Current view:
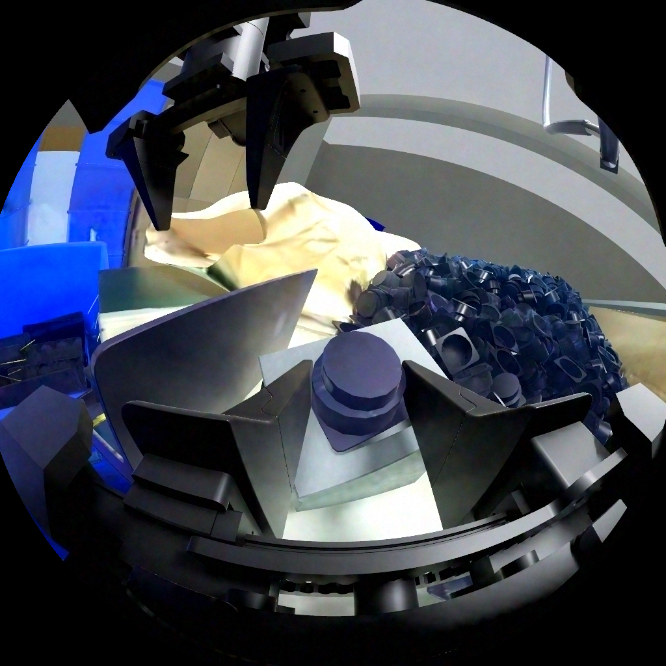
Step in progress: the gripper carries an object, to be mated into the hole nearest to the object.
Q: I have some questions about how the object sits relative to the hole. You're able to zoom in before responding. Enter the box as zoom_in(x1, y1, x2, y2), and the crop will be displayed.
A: zoom_in(250, 270, 480, 500)
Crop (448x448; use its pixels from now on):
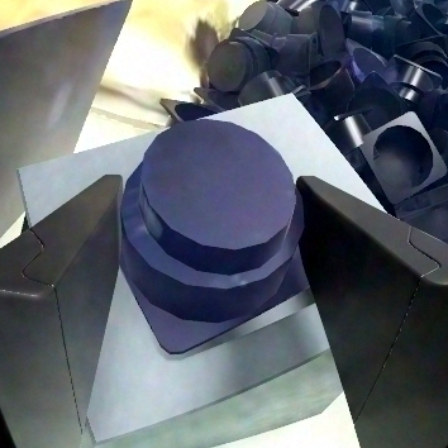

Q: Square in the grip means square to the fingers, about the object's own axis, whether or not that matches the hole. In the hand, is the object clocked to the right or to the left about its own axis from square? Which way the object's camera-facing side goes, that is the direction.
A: right

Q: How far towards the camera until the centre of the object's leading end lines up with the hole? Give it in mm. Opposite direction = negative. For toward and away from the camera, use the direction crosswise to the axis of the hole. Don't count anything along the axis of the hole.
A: -2.1

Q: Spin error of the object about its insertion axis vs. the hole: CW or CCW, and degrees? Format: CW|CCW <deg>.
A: CCW 5
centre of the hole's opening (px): [218, 245]
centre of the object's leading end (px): [206, 249]
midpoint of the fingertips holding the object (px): [205, 197]
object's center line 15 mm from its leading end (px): [212, 216]
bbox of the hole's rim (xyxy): [98, 152, 345, 366]
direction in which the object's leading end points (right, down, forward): [-0.01, 0.71, 0.70]
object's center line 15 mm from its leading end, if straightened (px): [211, 216]
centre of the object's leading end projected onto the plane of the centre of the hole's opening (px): [206, 251]
